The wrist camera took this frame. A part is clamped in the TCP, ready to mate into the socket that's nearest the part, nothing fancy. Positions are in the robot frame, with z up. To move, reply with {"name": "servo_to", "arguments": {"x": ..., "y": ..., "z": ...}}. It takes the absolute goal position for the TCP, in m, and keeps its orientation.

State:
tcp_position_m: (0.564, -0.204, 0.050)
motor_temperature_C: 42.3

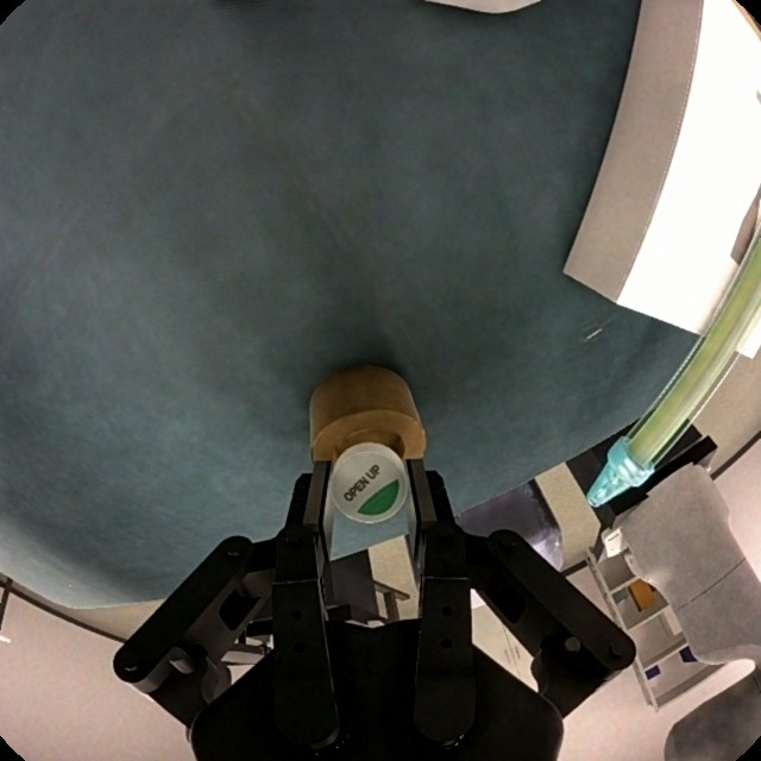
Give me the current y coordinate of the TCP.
-0.204 m
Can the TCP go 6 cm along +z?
{"name": "servo_to", "arguments": {"x": 0.564, "y": -0.204, "z": 0.110}}
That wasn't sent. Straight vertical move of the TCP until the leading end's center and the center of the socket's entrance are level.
{"name": "servo_to", "arguments": {"x": 0.564, "y": -0.204, "z": 0.038}}
